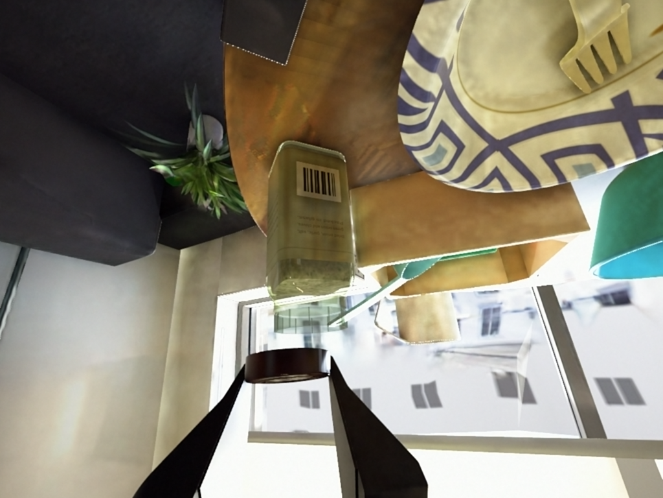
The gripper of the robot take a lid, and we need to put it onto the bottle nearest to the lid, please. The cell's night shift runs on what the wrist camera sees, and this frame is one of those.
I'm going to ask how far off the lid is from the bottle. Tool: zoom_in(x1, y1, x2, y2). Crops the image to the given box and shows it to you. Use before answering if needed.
zoom_in(170, 250, 350, 430)
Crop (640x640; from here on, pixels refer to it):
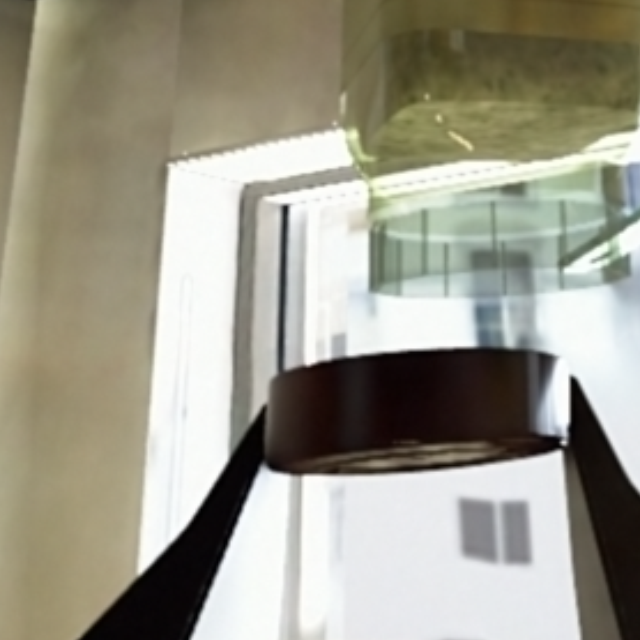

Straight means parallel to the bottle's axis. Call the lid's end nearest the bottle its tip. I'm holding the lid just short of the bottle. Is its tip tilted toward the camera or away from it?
Away from the camera.

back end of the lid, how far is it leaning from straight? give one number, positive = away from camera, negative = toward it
-7°

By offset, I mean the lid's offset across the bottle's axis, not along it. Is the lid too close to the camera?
No.

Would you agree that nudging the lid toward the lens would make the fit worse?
No

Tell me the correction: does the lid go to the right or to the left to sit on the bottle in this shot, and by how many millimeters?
To the right, 12.2 millimeters

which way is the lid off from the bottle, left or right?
left
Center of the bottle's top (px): (500, 284)
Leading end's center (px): (420, 374)
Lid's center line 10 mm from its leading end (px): (421, 445)
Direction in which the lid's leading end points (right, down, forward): [-0.08, -0.88, 0.47]
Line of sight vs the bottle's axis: 84°
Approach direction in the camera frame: [-0.06, -0.93, 0.36]
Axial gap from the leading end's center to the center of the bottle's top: 11.5 mm
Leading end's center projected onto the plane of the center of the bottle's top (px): (420, 295)
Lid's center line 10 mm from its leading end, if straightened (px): (421, 445)
